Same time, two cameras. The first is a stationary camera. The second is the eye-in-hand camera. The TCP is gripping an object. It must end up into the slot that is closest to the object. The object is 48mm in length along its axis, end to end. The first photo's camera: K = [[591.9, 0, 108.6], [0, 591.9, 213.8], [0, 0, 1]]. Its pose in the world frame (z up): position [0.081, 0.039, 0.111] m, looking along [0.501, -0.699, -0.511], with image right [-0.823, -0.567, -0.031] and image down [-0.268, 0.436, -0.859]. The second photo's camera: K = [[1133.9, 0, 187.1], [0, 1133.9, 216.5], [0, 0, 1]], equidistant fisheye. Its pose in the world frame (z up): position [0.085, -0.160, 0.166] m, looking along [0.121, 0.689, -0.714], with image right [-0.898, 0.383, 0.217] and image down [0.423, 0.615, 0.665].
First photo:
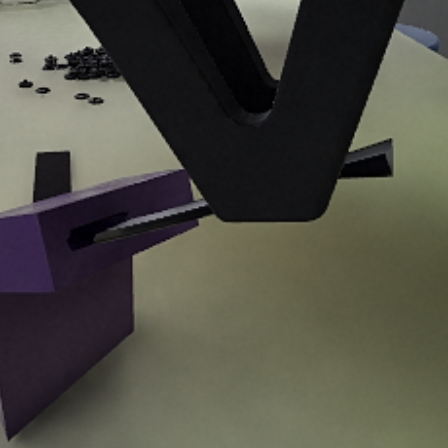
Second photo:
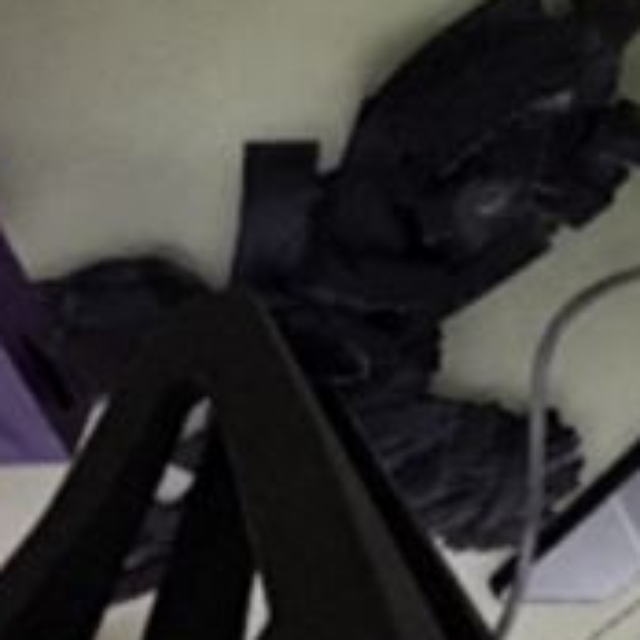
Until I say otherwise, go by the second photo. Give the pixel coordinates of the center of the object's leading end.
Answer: (66, 368)
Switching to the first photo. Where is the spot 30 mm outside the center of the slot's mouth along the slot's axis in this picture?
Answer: (248, 216)
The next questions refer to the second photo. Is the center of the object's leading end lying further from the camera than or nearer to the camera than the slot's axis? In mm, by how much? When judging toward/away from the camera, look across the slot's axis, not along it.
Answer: Further, 0.5 mm
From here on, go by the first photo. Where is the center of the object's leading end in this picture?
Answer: (112, 231)
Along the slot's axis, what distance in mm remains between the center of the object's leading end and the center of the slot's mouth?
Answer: 3.0 mm
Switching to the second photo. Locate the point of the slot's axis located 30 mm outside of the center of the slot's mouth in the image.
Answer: (228, 354)
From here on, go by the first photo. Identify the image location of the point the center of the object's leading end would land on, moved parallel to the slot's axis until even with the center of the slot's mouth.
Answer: (100, 232)
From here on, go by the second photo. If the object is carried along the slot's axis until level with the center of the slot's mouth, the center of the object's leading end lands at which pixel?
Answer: (49, 369)
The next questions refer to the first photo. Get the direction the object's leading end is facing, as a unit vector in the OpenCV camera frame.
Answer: [-0.78, 0.24, 0.58]
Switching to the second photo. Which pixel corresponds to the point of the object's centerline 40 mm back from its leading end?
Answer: (296, 349)
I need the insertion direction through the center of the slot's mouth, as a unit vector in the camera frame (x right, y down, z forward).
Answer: [-0.91, 0.13, 0.39]
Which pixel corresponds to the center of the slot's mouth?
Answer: (47, 369)
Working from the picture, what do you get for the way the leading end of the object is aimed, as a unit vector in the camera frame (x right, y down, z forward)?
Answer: [-0.83, 0.14, 0.55]
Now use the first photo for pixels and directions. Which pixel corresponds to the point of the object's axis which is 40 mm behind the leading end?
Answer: (335, 168)
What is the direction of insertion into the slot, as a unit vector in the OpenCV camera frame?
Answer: [-0.75, 0.09, 0.66]
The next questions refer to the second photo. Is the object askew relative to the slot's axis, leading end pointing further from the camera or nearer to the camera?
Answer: Further
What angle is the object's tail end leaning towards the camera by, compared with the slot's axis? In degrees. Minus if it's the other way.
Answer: 10.2
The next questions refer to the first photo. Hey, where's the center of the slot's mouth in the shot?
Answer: (101, 230)
